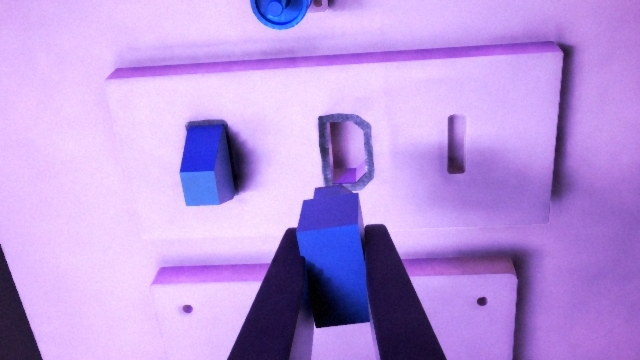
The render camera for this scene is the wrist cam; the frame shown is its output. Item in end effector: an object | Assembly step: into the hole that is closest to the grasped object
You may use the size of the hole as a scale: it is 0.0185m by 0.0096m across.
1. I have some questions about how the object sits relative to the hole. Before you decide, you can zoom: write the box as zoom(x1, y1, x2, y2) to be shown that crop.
zoom(180, 60, 480, 360)
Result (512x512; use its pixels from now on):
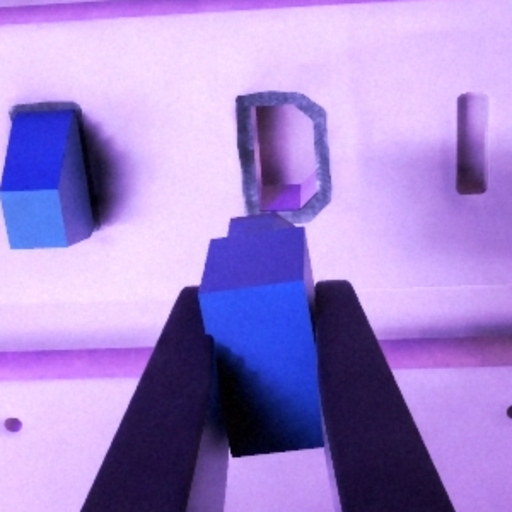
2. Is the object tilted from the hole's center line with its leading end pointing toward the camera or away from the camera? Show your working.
If it were straight, the object would be seen about 31° from end-on
It's seen about 25° from end-on
Its tail end leans 31 - 25 = 6° toward the camera, so its leading end points away from the camera
=> away
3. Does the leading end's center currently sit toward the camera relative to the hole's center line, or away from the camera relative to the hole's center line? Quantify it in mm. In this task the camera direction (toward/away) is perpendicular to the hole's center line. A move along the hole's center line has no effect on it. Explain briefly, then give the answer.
Leading end at (273, 275), hole at (284, 159)
Gap along the axis ≈ 34.3 mm
Pushed straight in, it lands at (282, 160)
Its miss has a component of 1.7 px away from the camera
Scale that way ≈ 5.76 px/mm
Offset = 1.7 / 5.76 = 0.3 mm
=> away, 0.3 mm
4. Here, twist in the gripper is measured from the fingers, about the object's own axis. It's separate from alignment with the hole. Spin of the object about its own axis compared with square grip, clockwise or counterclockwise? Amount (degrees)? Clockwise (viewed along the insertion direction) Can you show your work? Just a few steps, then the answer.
Across its leading end, its midline runs from (241, 279) to (306, 270)
Square in the fingers, that would run from (241, 276) to (306, 273)
So it's rolled about 5° counterclockwise
=> counterclockwise, 5°
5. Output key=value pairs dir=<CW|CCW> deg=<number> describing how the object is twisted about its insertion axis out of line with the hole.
dir=CCW deg=5
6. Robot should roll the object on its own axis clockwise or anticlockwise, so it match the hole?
clockwise
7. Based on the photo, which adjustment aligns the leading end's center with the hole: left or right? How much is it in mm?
right, 0.4 mm
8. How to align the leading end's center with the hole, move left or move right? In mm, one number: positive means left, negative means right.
-0.4
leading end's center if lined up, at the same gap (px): (277, 273)
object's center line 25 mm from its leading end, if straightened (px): (265, 393)
